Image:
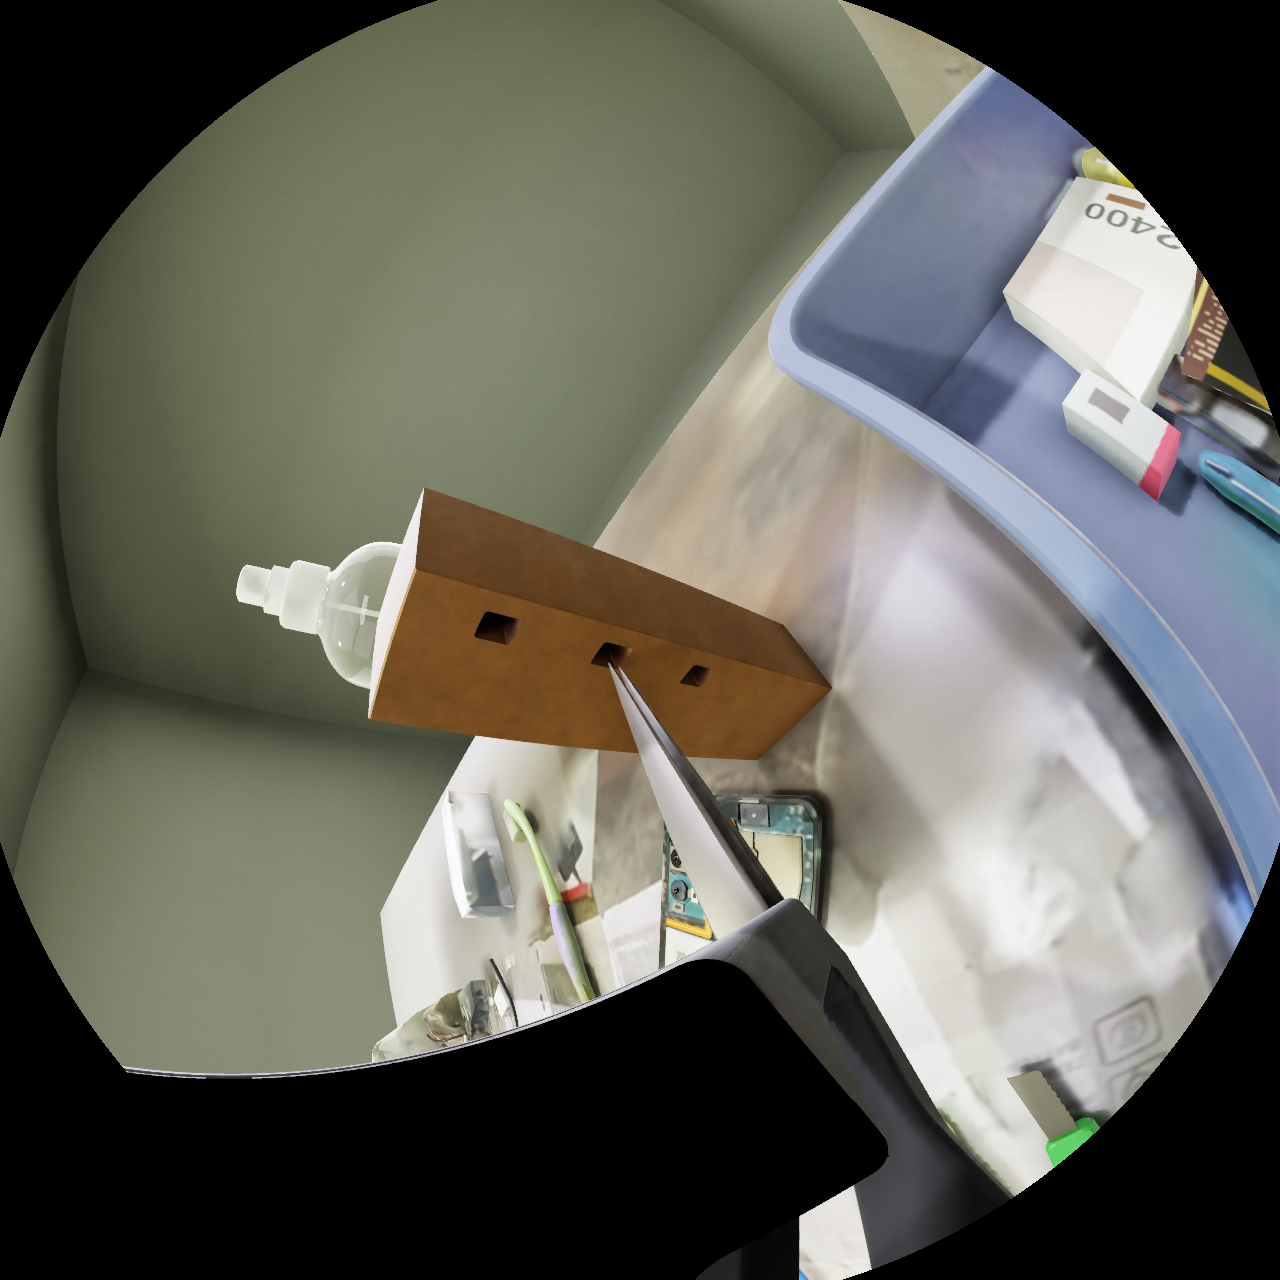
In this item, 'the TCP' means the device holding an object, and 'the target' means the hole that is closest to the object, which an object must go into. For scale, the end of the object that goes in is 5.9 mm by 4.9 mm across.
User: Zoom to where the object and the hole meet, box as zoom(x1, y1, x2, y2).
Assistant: zoom(510, 600, 690, 780)
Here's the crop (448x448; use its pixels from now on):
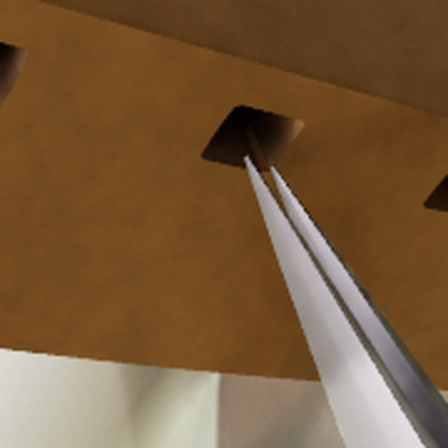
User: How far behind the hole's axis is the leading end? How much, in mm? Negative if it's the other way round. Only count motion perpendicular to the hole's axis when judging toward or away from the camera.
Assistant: 2.7
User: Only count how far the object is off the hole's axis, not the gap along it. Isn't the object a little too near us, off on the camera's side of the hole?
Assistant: No
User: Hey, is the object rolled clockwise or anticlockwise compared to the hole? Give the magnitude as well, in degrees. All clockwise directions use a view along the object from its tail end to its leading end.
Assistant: clockwise, 10 deg
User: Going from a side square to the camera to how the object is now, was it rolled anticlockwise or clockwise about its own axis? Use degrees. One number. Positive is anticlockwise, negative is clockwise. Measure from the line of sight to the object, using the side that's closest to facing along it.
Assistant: 30
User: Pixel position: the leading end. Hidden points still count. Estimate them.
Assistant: [260, 162]
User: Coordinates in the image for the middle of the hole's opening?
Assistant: [252, 140]
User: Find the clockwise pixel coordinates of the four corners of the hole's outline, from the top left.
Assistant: [235, 103], [307, 121], [268, 174], [197, 158]
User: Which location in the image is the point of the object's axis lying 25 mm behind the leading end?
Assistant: [385, 402]
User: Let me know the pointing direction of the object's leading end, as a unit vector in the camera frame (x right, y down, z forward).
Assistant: [-0.38, -0.63, 0.68]
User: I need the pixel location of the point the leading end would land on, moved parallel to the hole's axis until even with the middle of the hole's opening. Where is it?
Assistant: [259, 160]
